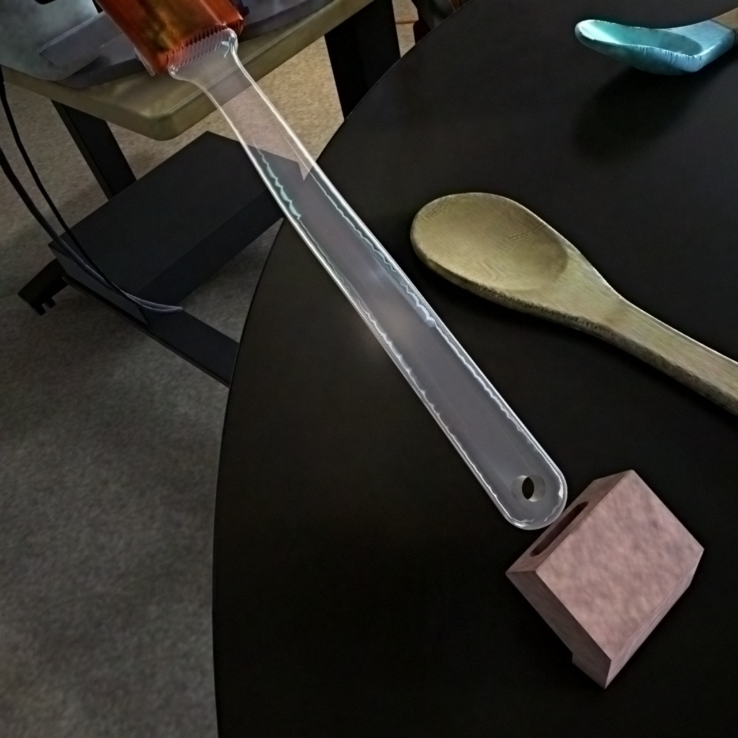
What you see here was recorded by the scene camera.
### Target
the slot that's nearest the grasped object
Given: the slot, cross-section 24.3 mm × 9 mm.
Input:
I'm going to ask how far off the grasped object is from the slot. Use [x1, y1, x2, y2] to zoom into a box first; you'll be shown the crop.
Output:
[390, 300, 700, 610]
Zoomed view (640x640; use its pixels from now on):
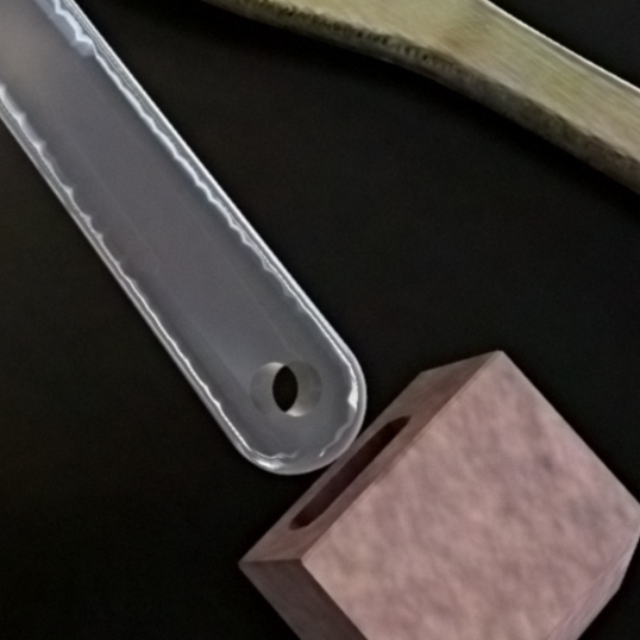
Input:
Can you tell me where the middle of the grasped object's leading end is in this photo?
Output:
(336, 455)
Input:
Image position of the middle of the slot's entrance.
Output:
(349, 472)
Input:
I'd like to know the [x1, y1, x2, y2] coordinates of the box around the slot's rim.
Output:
[288, 415, 410, 530]
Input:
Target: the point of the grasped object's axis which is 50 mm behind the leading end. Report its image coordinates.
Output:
(122, 177)
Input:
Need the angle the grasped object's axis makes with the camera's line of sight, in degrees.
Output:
69 degrees
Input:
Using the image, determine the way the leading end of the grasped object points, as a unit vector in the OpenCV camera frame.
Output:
[0.61, 0.79, 0.04]
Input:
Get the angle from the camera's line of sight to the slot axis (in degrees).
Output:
76 degrees
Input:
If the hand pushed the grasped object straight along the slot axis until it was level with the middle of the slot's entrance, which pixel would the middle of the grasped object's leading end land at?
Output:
(350, 471)
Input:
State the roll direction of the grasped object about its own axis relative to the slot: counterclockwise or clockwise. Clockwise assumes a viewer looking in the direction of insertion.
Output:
Clockwise
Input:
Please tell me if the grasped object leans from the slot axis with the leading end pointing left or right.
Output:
Left
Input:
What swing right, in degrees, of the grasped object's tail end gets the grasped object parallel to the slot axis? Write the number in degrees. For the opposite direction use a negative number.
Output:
-3
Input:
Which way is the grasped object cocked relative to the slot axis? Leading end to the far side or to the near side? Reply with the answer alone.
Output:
Far side
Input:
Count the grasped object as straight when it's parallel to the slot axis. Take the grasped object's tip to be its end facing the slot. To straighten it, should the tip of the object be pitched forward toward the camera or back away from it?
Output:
The tip should be pitched forward toward the camera.
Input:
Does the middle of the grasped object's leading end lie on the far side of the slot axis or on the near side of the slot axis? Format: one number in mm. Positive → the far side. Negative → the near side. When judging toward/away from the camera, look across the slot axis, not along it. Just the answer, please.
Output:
0.1
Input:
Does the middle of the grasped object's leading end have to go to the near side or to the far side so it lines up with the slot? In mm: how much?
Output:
Near side, 0.1 mm
